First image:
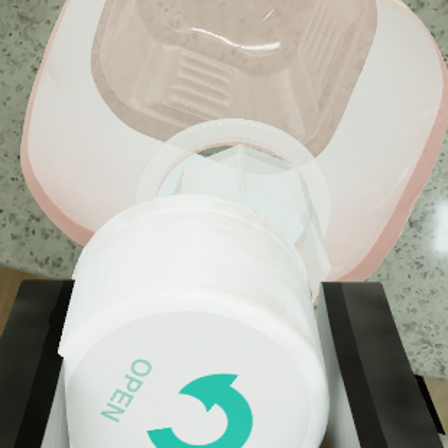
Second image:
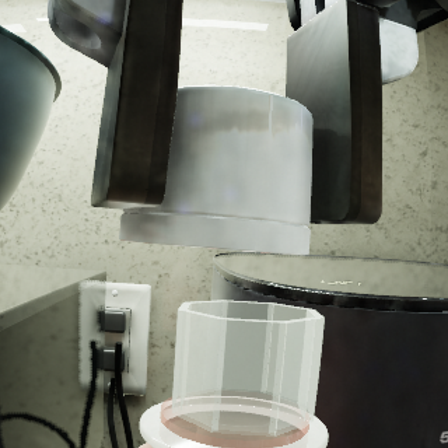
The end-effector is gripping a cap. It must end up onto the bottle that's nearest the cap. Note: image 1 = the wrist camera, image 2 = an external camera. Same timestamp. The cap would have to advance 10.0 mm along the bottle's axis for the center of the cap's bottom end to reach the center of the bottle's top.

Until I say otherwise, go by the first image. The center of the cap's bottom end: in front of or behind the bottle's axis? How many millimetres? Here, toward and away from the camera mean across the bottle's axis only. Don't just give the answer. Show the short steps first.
The first image: leading end at x=191, y=298, bottle at x=242, y=268
The second image: leading end at x=214, y=248, bottle at x=251, y=310
Let g be the gap along the axis, d the offset away from the first image's camera, and s the offset to the right in the first image
s ≈ -7.0 mm
In the first image it looks 3.6 mm out along the axis: 0.47 g + 0.88 d + 0.06 s = 3.6
In the second image it looks 9.6 mm out along the axis: 0.99 g - 0.12 d + 0.06 s = 9.6
Solving: g = 10.0 mm, d = -0.8 mm
Answer: in front, 0.8 mm
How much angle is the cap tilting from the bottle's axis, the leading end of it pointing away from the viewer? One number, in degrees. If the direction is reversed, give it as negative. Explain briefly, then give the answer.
If it were straight, the cap would be seen about 30° from end-on
It's seen about 31° from end-on
Its rear end leans 31 - 30 = 1° away from the viewer, so its leading end points toward the viewer
Answer: -1
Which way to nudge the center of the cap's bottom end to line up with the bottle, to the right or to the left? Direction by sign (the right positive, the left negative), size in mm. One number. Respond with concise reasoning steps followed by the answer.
Leading end at x=191, y=298, bottle at x=242, y=268
Gap along the axis ≈ 10.0 mm
Pushed straight on, it lands at x=194, y=262
Its miss has a component of 48.9 px to the left
Scale that way ≈ 7.02 px/mm
Offset = 48.9 / 7.02 = 7.0 mm
Answer: 7.0
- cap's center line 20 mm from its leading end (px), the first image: x=186, y=397
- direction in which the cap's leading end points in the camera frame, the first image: [-0.01, -0.35, 0.94]
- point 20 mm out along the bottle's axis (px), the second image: x=257, y=190
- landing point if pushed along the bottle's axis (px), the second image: x=210, y=309
